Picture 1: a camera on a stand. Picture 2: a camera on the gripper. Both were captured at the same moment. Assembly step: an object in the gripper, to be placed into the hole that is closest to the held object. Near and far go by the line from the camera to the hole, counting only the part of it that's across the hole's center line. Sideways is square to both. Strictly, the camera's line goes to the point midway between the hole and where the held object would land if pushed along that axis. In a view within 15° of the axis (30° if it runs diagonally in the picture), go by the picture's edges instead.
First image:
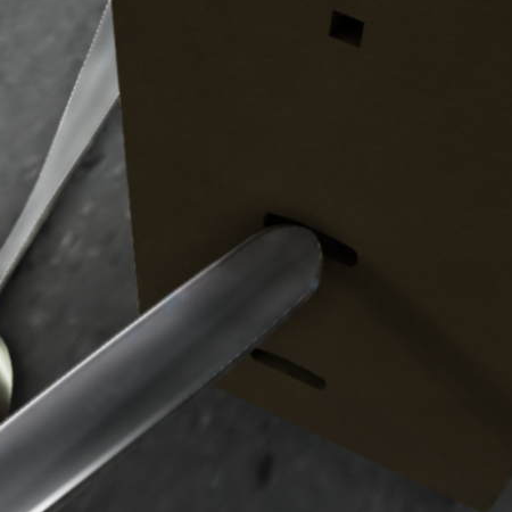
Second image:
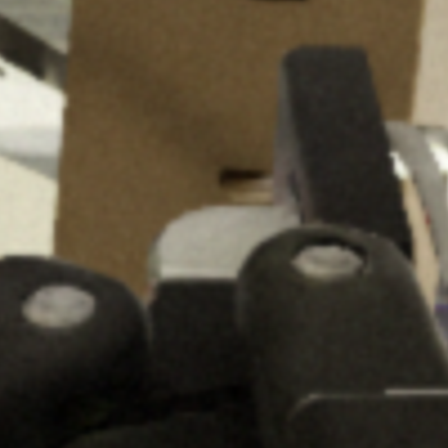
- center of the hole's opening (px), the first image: (310, 238)
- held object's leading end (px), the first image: (313, 236)
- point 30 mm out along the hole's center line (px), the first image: (180, 455)
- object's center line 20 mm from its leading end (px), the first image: (178, 346)
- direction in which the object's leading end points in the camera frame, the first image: [0.70, -0.55, 0.46]
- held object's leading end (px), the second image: (247, 196)
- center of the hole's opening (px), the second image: (254, 184)
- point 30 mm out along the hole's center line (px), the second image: (202, 199)
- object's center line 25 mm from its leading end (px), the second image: (264, 191)
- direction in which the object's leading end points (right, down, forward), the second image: [-0.02, 0.01, 1.00]
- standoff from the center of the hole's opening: 1 mm
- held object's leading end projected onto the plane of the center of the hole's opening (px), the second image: (249, 196)
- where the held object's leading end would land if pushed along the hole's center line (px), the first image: (317, 229)

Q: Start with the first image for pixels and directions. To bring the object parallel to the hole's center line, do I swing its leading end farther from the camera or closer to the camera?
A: farther

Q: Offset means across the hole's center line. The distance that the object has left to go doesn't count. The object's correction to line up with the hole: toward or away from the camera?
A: Away

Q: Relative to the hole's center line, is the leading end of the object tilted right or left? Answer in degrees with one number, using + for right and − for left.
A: 19

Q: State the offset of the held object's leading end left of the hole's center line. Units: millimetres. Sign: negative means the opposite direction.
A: 0
